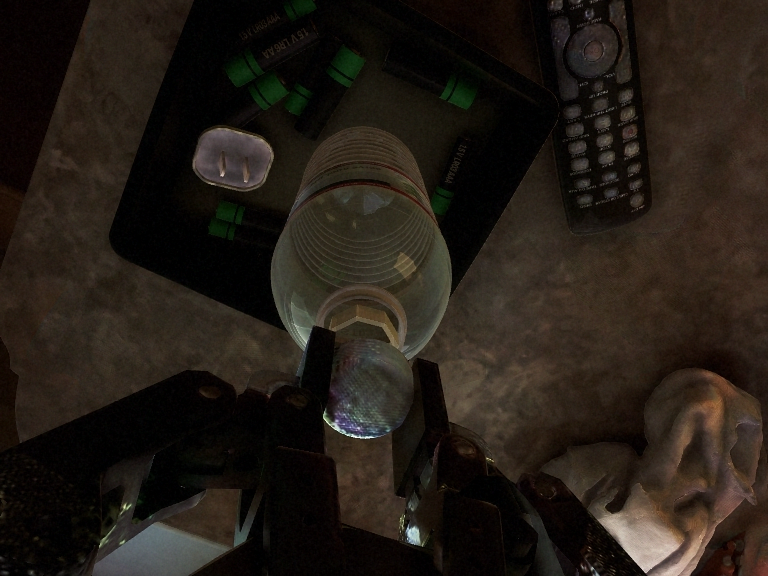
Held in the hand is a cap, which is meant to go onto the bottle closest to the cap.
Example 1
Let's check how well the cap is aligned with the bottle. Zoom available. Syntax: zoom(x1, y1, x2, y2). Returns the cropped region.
zoom(260, 300, 440, 480)
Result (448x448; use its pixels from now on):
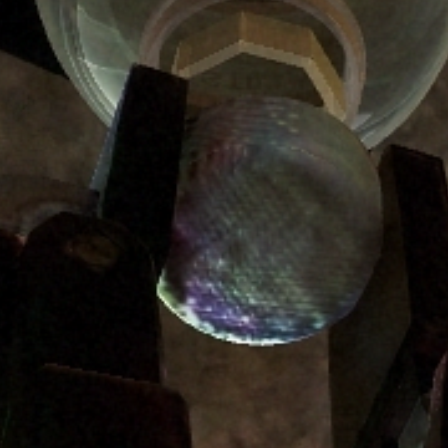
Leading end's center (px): (262, 197)
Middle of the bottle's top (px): (251, 124)
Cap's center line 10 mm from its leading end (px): (261, 248)
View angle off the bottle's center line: 29.7 deg
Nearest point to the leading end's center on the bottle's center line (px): (251, 147)
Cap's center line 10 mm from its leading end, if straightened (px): (263, 247)
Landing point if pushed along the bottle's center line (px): (262, 174)

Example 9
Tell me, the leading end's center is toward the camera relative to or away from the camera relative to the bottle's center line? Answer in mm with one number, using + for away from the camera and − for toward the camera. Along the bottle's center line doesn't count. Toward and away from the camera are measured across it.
+7

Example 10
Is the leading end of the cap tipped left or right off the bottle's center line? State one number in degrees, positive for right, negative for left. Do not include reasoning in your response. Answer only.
+1.2
